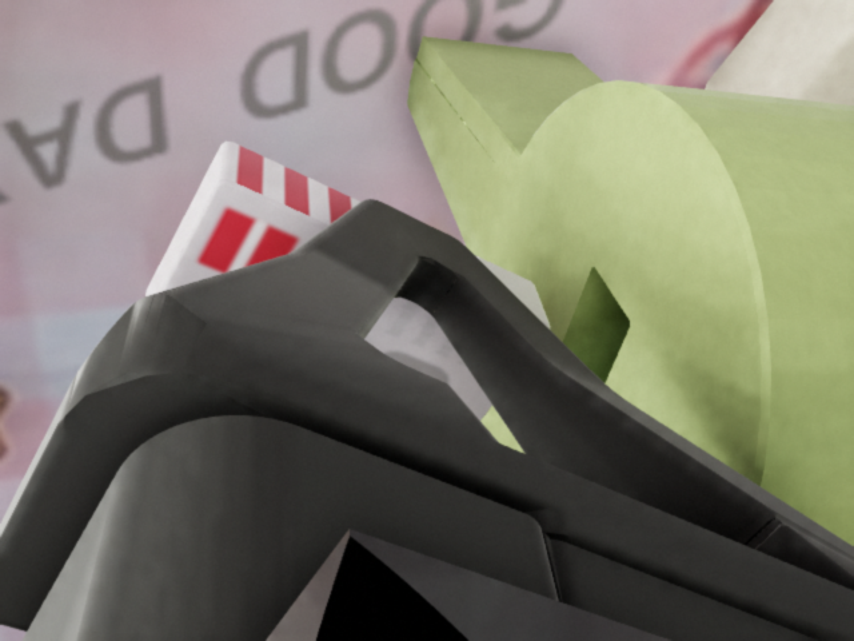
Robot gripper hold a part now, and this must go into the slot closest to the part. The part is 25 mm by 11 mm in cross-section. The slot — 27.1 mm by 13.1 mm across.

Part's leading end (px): (494, 372)
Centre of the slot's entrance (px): (580, 368)
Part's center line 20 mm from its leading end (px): (367, 319)
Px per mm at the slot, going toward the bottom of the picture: 7.0
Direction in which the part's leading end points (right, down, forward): [0.85, 0.36, 0.38]
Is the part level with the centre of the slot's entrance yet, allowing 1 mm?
No
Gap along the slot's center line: 13.7 mm
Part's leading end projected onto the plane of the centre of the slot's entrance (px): (582, 371)
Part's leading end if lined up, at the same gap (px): (492, 368)
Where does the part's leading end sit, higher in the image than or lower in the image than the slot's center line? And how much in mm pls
0.5 mm lower
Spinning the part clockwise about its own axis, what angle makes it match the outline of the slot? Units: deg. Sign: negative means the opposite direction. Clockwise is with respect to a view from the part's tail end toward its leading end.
2
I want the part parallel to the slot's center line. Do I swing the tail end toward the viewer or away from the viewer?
Away
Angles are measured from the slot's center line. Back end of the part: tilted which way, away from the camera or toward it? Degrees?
Toward the camera, 5°
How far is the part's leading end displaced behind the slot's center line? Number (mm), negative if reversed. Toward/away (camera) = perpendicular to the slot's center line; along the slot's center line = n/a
-0.6
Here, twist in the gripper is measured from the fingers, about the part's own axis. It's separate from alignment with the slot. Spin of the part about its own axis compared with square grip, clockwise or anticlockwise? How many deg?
1° anticlockwise
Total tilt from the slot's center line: 21°
